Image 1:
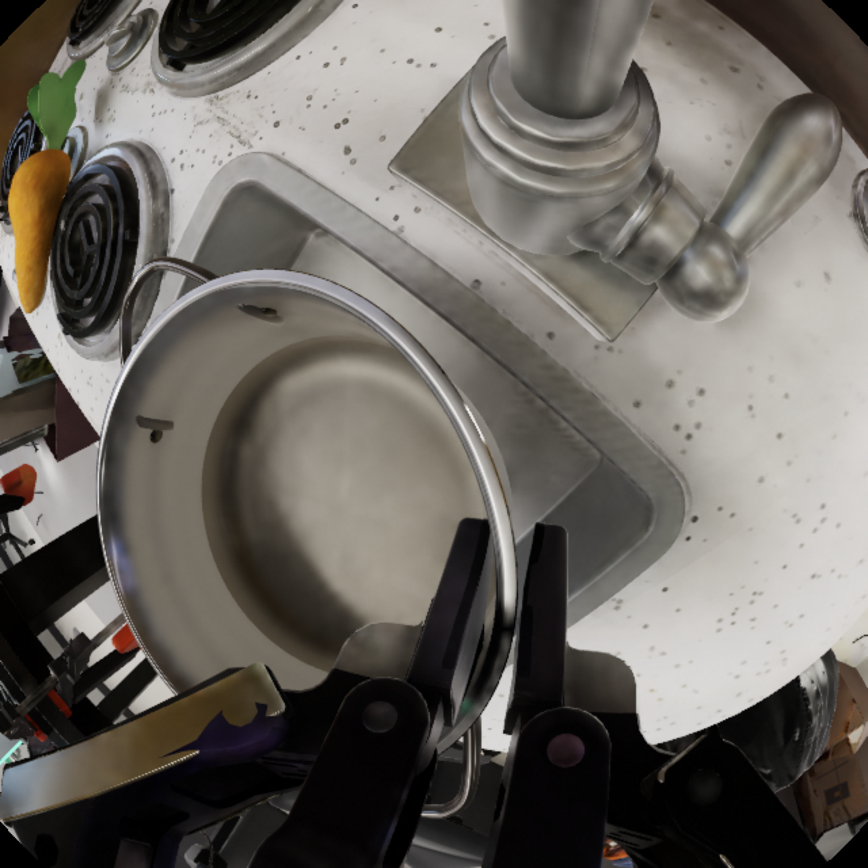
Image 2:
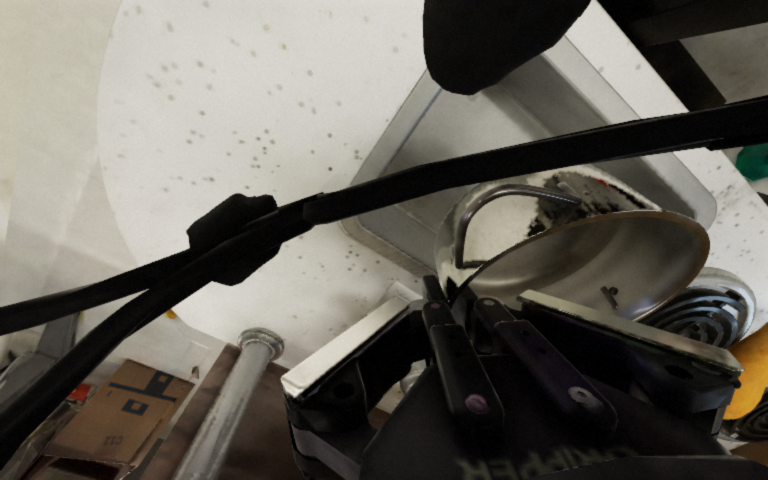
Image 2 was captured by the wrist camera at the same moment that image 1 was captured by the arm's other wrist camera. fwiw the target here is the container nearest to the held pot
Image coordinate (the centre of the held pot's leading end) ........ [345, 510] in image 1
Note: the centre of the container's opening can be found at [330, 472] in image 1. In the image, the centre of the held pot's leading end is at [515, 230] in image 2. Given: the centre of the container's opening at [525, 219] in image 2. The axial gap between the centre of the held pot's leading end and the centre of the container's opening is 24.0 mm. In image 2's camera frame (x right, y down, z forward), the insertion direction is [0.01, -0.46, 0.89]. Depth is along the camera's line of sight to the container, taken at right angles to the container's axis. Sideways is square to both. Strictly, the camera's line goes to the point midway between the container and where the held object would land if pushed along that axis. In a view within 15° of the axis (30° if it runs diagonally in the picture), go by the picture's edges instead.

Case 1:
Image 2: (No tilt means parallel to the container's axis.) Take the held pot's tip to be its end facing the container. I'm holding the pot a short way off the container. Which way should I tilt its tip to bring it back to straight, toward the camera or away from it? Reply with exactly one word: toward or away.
away
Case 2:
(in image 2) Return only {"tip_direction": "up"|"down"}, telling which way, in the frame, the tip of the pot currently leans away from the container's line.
{"tip_direction": "up"}
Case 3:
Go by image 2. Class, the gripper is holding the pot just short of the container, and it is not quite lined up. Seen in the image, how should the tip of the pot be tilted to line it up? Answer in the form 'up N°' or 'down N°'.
down 10°
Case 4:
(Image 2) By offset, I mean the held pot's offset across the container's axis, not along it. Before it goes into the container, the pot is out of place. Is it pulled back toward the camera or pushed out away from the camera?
Pulled back
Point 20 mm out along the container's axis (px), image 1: [307, 493]
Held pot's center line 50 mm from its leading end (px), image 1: [252, 544]
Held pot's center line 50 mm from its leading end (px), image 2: [551, 287]
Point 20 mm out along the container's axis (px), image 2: [537, 229]
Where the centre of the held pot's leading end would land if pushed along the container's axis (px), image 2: [502, 216]
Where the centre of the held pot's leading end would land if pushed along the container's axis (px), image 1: [370, 482]
